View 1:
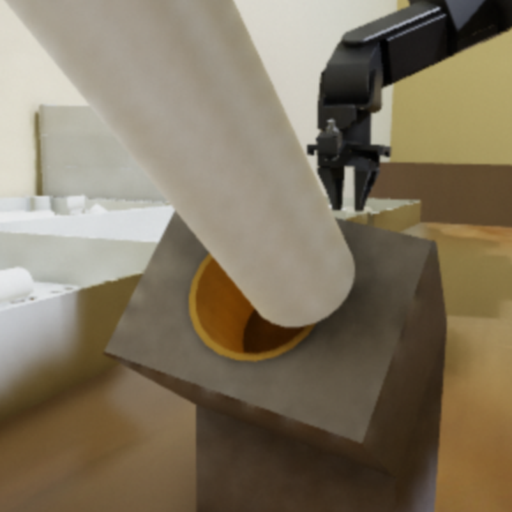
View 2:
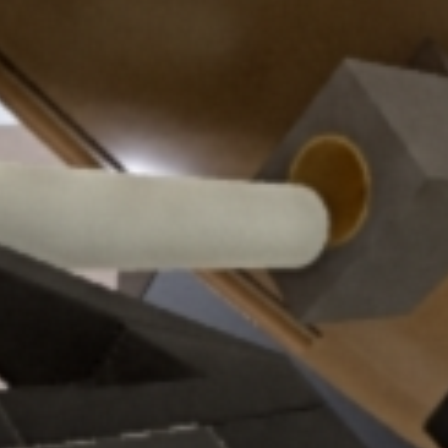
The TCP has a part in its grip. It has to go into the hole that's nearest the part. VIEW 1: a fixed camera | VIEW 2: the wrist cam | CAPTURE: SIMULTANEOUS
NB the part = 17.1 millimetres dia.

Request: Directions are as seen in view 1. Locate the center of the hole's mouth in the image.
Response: (257, 290)
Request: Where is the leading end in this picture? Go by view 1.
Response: (301, 277)
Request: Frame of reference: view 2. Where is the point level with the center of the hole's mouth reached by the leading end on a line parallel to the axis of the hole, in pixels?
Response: (311, 226)
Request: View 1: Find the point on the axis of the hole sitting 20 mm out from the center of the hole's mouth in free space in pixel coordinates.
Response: (211, 235)
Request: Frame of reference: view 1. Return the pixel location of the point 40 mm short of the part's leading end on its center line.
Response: (180, 84)
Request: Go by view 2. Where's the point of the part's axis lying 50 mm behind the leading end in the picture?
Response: (123, 221)
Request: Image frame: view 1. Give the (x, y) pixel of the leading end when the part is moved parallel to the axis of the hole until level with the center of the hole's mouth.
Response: (308, 289)
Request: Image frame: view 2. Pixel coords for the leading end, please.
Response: (295, 226)
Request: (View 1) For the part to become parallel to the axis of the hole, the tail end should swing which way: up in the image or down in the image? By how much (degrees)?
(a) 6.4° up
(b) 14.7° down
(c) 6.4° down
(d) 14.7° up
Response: c
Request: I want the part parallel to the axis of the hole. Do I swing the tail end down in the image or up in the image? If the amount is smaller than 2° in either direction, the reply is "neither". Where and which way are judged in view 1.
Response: down
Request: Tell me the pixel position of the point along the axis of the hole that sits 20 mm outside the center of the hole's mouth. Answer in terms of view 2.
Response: (259, 187)
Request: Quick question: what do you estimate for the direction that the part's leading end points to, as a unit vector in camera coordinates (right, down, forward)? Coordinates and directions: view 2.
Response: [0.73, 0.09, 0.68]
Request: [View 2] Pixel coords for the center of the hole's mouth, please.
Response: (327, 191)
